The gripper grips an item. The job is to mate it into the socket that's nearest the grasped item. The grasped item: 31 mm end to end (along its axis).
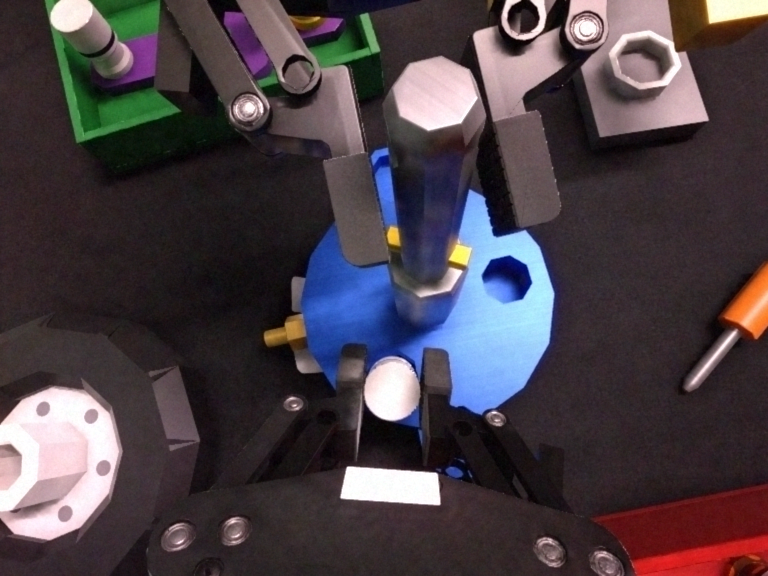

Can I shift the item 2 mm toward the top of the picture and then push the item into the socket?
Not yet. Tilt the item's tail end 3.1° to the left and 9.2° toward the top of the picture, pivoting on its leading end. Then make that move, and push it straight in.
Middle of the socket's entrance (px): (393, 375)
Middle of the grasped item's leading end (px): (392, 380)
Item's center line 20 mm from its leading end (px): (392, 386)
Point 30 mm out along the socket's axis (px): (387, 370)
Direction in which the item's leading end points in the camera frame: [0.02, 0.08, 1.00]
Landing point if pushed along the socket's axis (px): (392, 380)
